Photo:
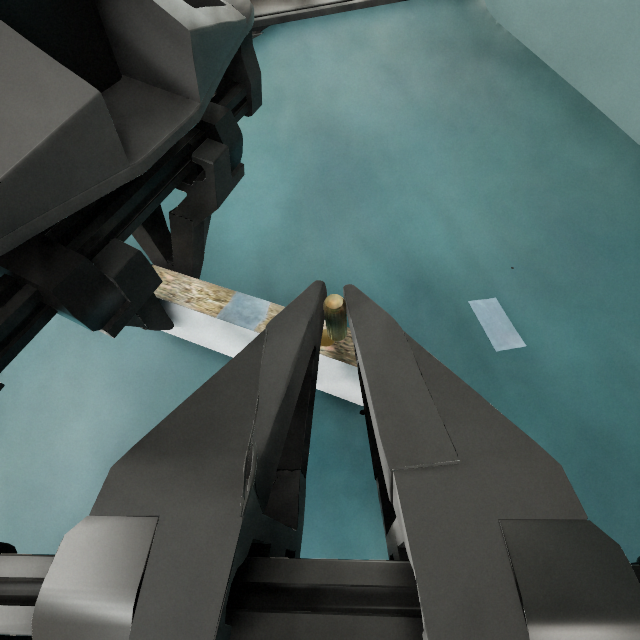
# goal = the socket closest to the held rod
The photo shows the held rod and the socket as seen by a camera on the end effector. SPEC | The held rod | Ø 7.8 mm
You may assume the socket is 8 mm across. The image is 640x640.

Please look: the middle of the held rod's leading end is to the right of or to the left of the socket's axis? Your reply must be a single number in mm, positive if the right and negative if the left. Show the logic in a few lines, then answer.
Bottom at (337,334), socket at (326,337)
Gap along the axis ≈ 5.9 mm
Pushed straight in, it lands at (337,341)
Its miss has a component of 11.5 px to the right
Scale that way ≈ 2.42 px/mm
Offset = 11.5 / 2.42 = 4.8 mm
=> 4.8
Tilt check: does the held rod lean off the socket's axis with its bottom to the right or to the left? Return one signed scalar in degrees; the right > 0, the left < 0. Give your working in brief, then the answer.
Bottom at (337,334)
20 mm back along its center line: (334,308)
If it were straight, that would be at (336,308)
The difference has a component of 1.1 px to the left
At about 2.91 px/mm, that's 1.1 / 2.91 = 0.4 mm
Its upper end leans asin(0.4 / 20) = 1° that way, so its bottom points to the right
=> 1
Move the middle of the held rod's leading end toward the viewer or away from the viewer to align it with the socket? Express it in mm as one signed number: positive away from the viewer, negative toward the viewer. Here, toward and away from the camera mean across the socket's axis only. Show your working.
Bottom at (337,334), socket at (326,337)
Gap along the axis ≈ 5.9 mm
Pushed straight in, it lands at (337,341)
Its miss has a component of 4.6 px toward the viewer
Scale that way ≈ 2.17 px/mm
Offset = 4.6 / 2.17 = 2.1 mm
=> 2.1
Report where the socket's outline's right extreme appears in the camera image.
(335,336)
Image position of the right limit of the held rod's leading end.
(346,334)
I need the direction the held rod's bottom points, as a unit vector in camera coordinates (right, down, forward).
[0.09, 0.50, 0.86]
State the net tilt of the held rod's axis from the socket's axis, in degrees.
1
